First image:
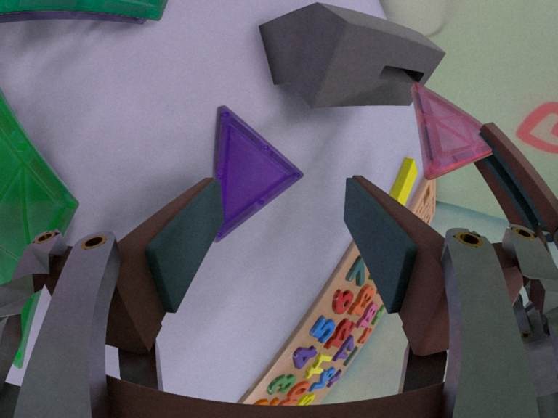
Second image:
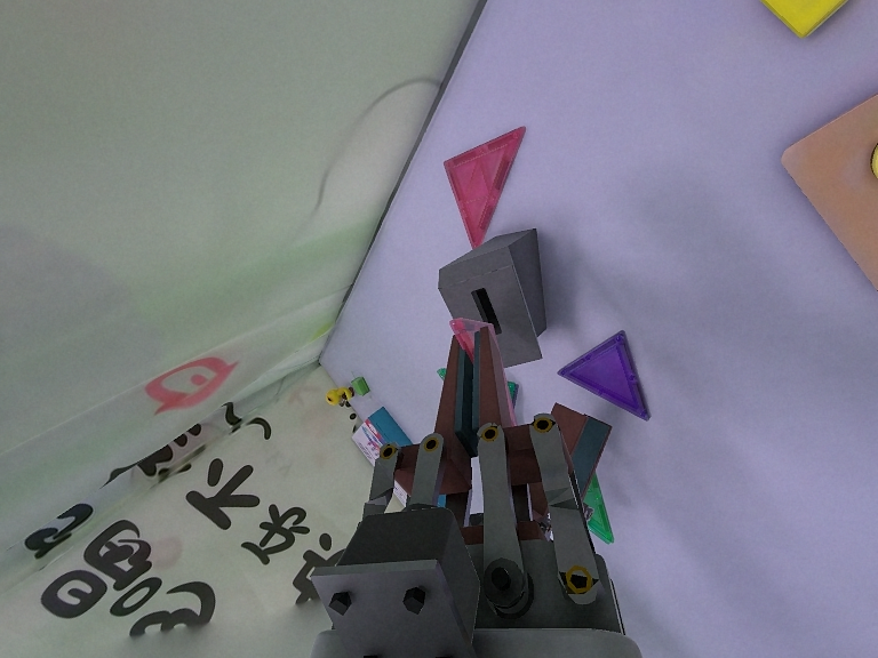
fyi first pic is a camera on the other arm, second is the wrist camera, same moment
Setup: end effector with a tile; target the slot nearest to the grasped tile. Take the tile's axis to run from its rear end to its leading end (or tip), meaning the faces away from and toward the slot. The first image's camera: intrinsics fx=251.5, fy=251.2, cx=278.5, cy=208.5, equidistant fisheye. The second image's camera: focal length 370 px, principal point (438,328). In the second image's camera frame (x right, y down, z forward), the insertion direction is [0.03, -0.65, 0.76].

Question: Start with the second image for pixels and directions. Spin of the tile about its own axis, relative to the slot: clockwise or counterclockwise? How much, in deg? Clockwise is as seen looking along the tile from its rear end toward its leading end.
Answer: 1 degree counterclockwise

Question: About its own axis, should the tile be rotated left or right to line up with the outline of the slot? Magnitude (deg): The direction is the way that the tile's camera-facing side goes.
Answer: 1 degree right

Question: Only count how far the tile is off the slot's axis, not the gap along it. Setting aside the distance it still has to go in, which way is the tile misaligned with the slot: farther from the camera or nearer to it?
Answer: Farther

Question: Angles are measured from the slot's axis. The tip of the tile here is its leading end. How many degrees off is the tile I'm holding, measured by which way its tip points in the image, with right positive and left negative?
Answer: 3°

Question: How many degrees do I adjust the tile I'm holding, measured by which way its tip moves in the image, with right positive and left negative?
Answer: -3°

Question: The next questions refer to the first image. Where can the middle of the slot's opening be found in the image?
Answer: (403,75)

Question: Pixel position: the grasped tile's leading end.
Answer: (413,85)

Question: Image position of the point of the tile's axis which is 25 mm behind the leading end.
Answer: (445,115)

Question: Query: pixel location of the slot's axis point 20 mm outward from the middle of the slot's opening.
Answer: (426,98)

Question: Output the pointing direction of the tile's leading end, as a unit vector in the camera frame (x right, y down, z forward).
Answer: [-0.42, -0.81, 0.42]

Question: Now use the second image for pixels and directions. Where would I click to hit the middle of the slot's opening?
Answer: (487,313)

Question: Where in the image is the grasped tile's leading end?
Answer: (488,325)

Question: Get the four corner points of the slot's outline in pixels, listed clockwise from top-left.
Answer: (470,291), (484,287), (502,333), (489,336)

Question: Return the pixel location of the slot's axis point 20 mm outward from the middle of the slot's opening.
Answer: (489,333)

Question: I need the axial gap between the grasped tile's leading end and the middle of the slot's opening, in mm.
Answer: 10

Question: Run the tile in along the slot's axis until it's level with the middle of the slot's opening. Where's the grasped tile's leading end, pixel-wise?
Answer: (487,316)

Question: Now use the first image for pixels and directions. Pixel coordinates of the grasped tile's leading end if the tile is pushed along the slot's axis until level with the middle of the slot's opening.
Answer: (401,74)
